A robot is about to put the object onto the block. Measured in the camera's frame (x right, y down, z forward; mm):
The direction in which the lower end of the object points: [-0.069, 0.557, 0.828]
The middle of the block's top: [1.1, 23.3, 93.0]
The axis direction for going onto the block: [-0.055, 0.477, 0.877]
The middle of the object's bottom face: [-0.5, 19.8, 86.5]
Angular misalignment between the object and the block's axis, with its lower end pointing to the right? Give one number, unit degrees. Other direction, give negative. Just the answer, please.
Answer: -1
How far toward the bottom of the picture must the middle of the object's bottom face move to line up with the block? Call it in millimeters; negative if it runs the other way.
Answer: 0
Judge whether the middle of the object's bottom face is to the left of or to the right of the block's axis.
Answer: Left
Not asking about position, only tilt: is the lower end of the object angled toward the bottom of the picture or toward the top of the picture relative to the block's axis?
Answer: Down
